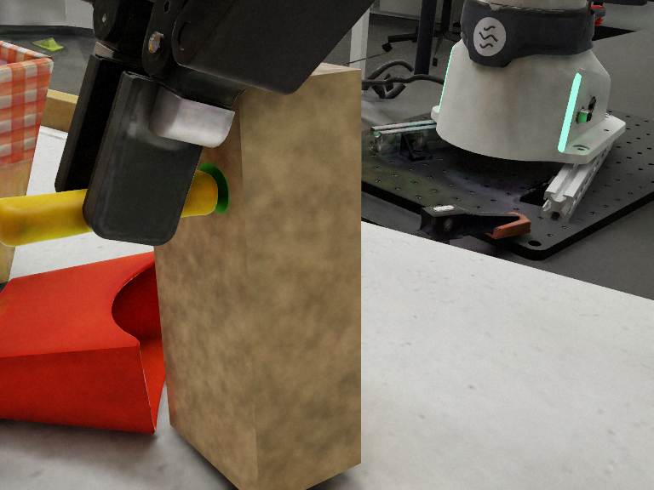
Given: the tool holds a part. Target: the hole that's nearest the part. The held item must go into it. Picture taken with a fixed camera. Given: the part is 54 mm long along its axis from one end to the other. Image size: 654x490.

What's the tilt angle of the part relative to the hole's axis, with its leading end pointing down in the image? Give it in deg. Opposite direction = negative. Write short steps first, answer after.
Leading end at (210, 190)
50 mm back along its center line: (13, 219)
If it were straight, that would be at (14, 230)
The difference has a component of 11.0 px up in the image
At about 4.48 px/mm, that's 11.0 / 4.48 = 2.5 mm
Its back end leans asin(2.5 / 50) = 3° that way, so its leading end points down in the image
Answer: 3

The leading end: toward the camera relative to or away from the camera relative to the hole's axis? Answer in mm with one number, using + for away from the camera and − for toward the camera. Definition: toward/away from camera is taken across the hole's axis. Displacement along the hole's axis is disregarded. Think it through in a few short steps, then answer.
Leading end at (210, 190), hole at (213, 187)
Gap along the axis ≈ 2.3 mm
Pushed straight in, it lands at (217, 188)
Its miss has a component of 4.1 px toward the camera
Scale that way ≈ 1.79 px/mm
Offset = 4.1 / 1.79 = 2.3 mm
Answer: -2.3

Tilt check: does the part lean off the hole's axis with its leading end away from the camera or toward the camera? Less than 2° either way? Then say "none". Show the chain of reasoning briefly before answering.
Leading end at (210, 190)
50 mm back along its center line: (13, 219)
If it were straight, that would be at (14, 230)
The difference has a component of 0.8 px toward the camera
At about 1.17 px/mm, that's 0.8 / 1.17 = 0.7 mm
Its back end leans asin(0.7 / 50) = 1° that way, so its leading end points away from the camera
Answer: none

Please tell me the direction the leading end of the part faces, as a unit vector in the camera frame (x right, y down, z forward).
[0.80, -0.17, 0.58]

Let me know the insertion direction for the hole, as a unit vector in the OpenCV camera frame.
[0.80, -0.22, 0.56]
